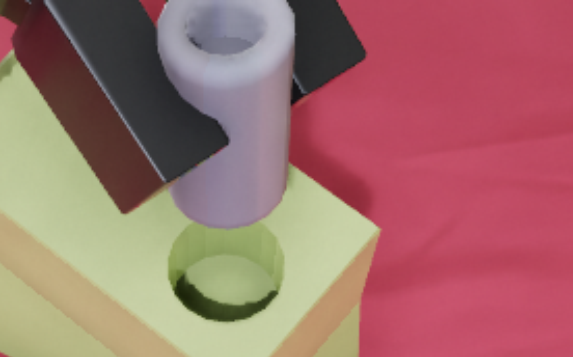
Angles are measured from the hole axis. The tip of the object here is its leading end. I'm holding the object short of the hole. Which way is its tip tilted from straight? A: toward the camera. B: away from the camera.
A

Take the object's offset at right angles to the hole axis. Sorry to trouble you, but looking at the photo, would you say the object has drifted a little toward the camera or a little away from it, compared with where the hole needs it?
away

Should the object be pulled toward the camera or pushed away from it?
pulled
